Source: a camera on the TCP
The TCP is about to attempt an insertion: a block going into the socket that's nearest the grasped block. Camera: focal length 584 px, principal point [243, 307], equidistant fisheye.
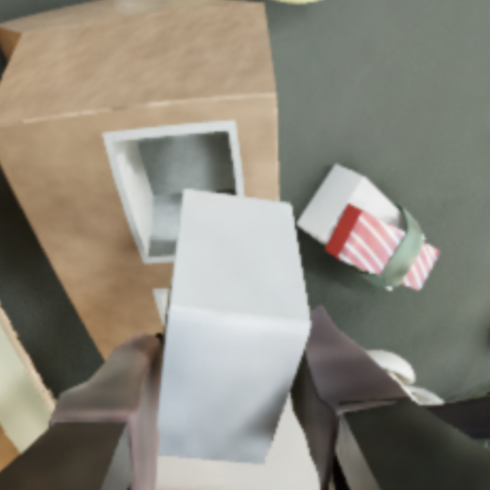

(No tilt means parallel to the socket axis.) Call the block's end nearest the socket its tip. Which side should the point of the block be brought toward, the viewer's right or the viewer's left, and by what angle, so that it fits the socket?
The viewer's left, 2°
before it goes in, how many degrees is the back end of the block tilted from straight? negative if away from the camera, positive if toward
+17°
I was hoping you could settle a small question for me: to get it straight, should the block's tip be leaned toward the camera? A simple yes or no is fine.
Yes
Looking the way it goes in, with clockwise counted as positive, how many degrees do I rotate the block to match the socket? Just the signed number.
-14
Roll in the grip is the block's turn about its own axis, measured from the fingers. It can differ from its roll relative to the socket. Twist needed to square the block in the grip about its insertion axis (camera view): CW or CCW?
CCW
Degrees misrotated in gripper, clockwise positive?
+10°
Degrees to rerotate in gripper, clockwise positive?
-10°
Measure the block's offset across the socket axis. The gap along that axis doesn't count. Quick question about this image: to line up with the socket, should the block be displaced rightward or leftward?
It should be displaced leftward.
